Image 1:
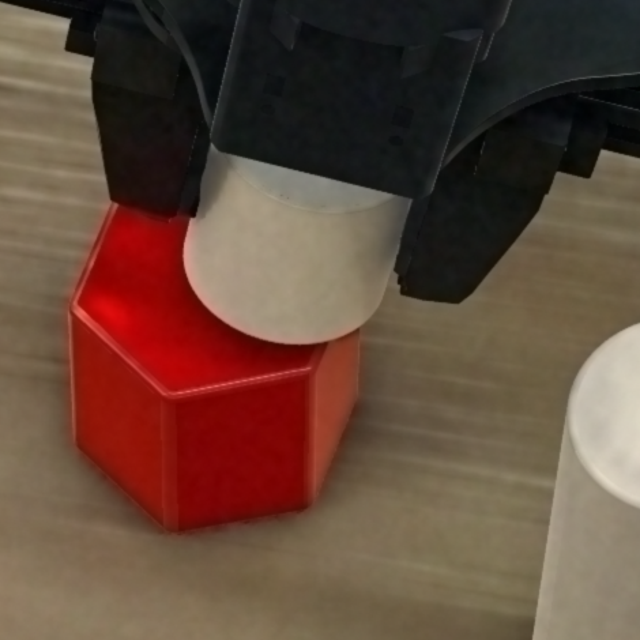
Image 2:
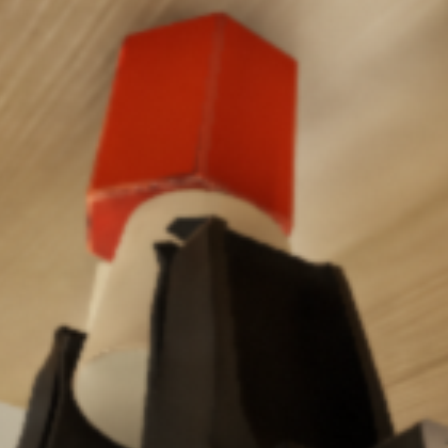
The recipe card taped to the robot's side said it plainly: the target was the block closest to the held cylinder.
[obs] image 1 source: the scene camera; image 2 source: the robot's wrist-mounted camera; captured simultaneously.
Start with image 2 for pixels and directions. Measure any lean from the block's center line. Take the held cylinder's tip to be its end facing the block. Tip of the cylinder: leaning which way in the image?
Right

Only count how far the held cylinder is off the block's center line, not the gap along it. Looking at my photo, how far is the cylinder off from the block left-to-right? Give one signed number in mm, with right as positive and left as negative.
+4 mm

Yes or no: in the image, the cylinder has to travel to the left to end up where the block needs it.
Yes

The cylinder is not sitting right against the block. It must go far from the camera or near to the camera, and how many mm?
Far from the camera, by 9 mm.

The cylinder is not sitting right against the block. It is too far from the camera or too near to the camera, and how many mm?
Too near to the camera, by 9 mm.

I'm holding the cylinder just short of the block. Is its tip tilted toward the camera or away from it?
Away from the camera.

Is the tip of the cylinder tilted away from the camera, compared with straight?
Yes

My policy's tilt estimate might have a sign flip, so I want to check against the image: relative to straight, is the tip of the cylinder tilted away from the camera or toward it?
The tip is tilted away from the camera.
